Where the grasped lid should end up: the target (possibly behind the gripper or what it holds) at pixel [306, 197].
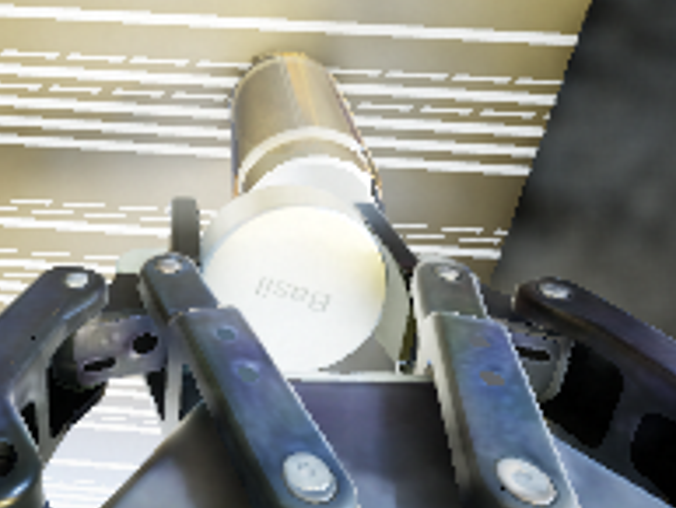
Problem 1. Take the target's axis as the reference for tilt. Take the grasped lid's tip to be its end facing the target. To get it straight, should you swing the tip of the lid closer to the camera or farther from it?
closer
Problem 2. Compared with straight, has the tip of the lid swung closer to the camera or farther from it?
farther
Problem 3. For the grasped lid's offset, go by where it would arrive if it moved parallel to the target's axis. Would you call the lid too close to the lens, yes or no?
Yes
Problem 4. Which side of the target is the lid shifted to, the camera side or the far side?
The camera side, 3 mm.
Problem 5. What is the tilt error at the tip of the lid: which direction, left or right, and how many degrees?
Left, 6°
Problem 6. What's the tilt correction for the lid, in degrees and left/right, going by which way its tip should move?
6° right
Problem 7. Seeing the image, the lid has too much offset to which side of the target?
The left
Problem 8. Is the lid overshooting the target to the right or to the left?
left
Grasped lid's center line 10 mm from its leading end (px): [289, 286]
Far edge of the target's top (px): [317, 255]
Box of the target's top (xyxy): [235, 132, 379, 255]
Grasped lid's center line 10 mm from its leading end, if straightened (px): [286, 292]
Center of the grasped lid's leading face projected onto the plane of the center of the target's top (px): [271, 195]
